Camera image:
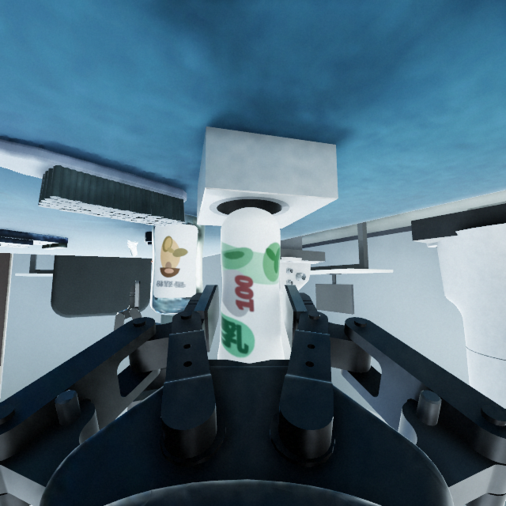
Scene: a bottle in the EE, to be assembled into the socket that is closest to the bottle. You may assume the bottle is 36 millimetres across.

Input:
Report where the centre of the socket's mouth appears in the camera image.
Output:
x=249, y=209
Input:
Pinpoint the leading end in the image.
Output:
x=250, y=213
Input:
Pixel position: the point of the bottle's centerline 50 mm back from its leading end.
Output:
x=250, y=293
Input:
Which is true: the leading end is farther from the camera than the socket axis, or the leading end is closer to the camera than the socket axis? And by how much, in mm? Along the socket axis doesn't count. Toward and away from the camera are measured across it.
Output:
Unclear from this view: somewhere between 8.0 mm closer and 2.0 mm farther. I'd look again from closer, or from another side.
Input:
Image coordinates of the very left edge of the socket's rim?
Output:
x=216, y=209
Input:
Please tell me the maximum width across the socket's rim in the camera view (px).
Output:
66 px
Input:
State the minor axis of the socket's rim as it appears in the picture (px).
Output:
18 px
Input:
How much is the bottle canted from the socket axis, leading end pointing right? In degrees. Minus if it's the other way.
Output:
0
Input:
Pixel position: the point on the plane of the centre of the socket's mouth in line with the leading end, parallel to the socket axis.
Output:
x=250, y=209
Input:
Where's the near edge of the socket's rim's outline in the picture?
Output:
x=249, y=199
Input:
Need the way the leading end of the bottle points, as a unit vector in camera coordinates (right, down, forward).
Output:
[-0.01, -0.97, 0.25]
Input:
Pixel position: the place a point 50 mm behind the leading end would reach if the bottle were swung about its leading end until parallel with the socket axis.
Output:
x=250, y=294
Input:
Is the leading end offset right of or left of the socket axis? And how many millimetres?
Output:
right, 0.5 mm
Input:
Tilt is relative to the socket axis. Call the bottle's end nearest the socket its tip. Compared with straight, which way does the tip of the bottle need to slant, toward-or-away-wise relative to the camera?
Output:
Toward the camera
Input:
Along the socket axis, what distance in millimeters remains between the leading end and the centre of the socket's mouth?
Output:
2.4 mm
